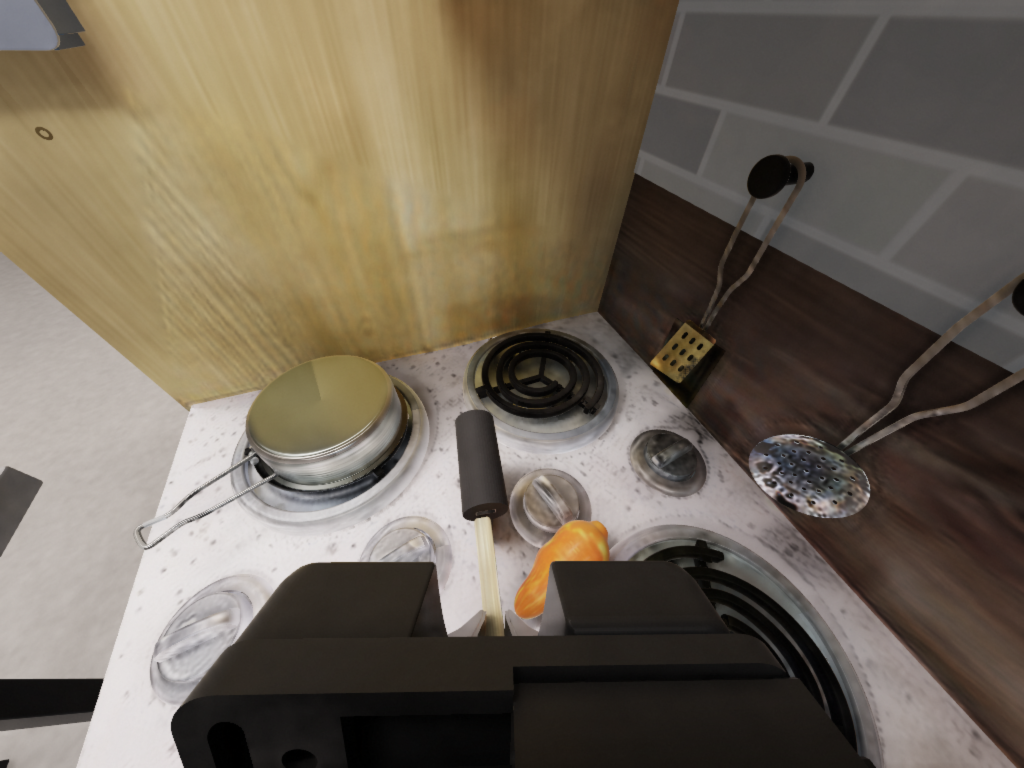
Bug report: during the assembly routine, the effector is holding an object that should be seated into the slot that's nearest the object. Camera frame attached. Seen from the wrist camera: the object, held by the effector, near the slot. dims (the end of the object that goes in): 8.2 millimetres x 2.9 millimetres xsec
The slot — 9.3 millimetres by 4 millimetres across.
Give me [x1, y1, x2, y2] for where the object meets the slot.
[440, 490, 540, 590]
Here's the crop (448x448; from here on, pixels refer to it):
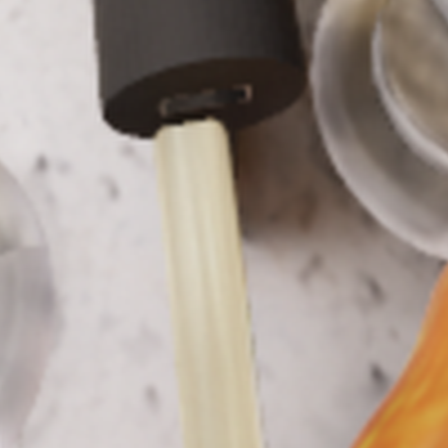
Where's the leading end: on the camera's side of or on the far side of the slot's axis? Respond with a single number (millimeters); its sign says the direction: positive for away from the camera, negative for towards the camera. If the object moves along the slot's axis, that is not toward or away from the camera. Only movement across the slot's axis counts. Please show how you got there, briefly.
Leading end at [188, 126], slot at [206, 100]
Gap along the axis ≈ 2.5 mm
Pushed straight in, it lands at [186, 104]
Its miss has a component of 0.3 px away from the camera
Scale that way ≈ 3.37 px/mm
Offset = 0.3 / 3.37 = 0.1 mm
Answer: 0.1
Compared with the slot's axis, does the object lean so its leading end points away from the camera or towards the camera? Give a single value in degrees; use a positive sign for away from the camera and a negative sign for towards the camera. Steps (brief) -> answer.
If it were straight, the object would be seen about 70° from end-on
It's seen about 77° from end-on
Its tail end leans 77 - 70 = 7° away from the camera, so its leading end points towards the camera
Answer: -7
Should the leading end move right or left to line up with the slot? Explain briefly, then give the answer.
Leading end at [188, 126], slot at [206, 100]
Gap along the axis ≈ 2.5 mm
Pushed straight in, it lands at [186, 104]
Its miss has a component of 20.3 px left
Scale that way ≈ 9.17 px/mm
Offset = 20.3 / 9.17 = 2.2 mm
Answer: right
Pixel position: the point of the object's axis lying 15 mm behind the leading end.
[206, 277]
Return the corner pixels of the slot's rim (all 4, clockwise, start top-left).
[163, 100], [247, 86], [247, 100], [164, 113]
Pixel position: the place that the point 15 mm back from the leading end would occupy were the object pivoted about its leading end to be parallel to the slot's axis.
[206, 273]
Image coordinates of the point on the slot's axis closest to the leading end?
[208, 122]
